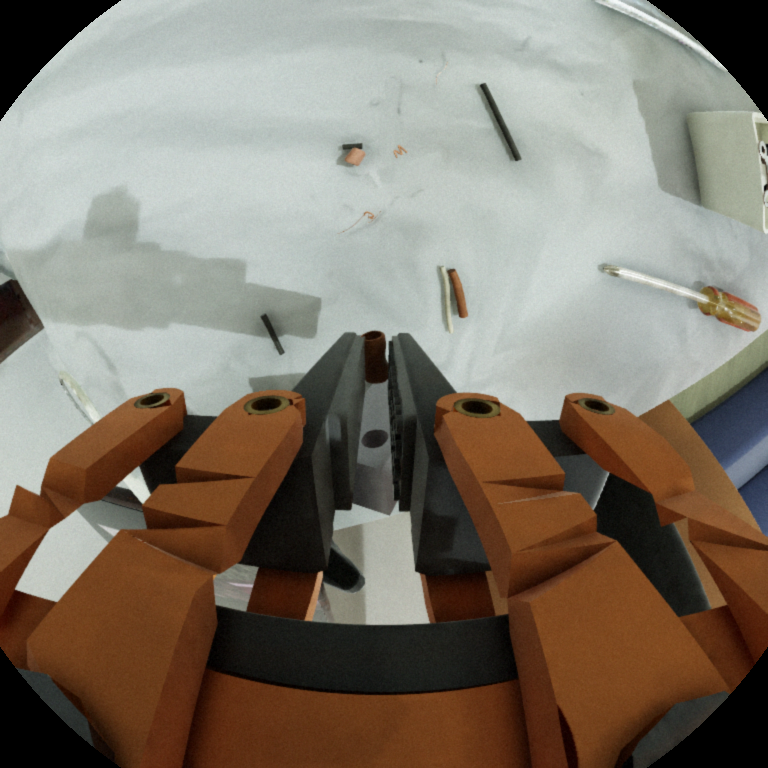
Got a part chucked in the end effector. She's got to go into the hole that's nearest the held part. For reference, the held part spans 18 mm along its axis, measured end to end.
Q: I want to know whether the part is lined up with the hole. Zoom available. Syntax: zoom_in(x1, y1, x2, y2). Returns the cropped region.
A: zoom_in(310, 300, 470, 460)
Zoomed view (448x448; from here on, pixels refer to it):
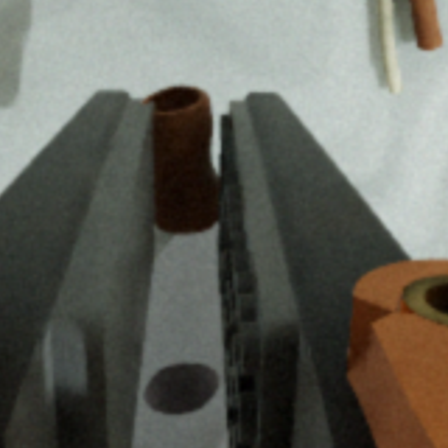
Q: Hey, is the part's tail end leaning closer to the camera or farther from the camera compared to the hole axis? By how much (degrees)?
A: Closer, 1°
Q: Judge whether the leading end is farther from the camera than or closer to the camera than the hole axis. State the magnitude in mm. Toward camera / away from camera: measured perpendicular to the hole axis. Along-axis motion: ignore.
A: Farther, 4 mm
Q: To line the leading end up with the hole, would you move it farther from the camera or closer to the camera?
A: Closer
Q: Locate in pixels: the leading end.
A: [190, 220]
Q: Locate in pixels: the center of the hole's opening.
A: [182, 387]
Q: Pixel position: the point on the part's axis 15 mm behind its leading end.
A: [177, 117]
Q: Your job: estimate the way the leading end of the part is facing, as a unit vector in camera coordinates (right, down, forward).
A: [0.09, 0.81, 0.58]
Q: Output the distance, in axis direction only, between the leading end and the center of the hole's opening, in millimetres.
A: 25 mm
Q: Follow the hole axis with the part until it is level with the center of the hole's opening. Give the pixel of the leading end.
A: [210, 362]
